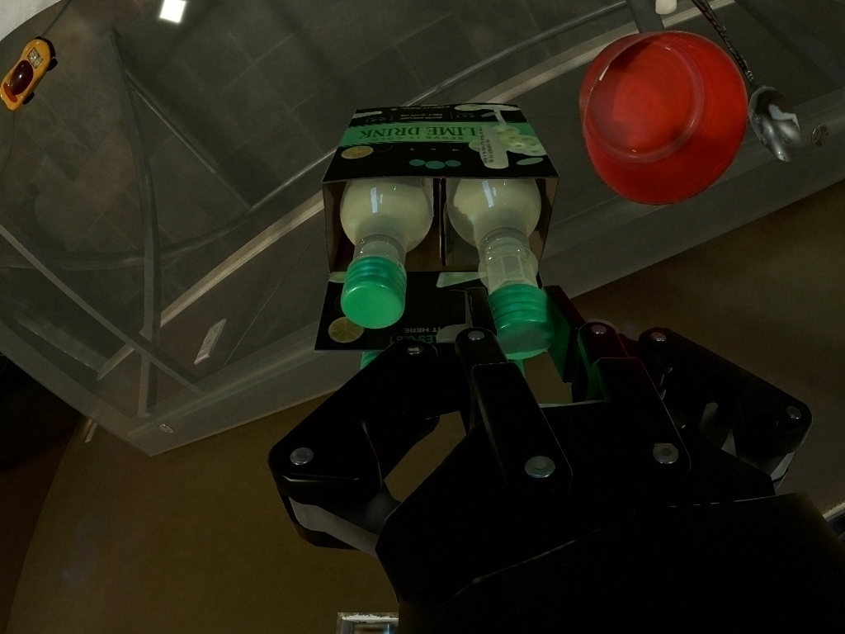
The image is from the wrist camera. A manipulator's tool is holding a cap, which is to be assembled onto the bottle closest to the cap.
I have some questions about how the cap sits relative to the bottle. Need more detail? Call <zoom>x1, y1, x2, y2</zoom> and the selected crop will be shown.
<zoom>480, 250, 590, 360</zoom>
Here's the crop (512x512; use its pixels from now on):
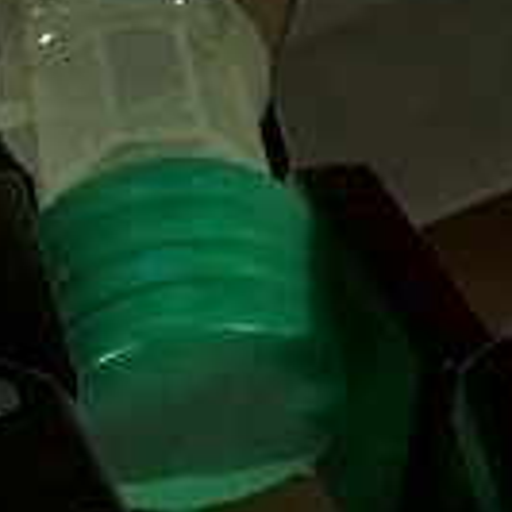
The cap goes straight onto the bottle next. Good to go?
No. Swing the cap's rear end 7° to the near side, pivoting on its leading end. Then push it straight on.
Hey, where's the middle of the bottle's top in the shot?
(156, 214)
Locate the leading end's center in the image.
(163, 254)
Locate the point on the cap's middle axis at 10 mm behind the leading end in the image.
(179, 352)
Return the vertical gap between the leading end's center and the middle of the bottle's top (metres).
0.0047
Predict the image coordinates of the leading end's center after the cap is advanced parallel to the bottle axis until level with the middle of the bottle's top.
(155, 216)
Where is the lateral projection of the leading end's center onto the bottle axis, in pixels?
(164, 252)
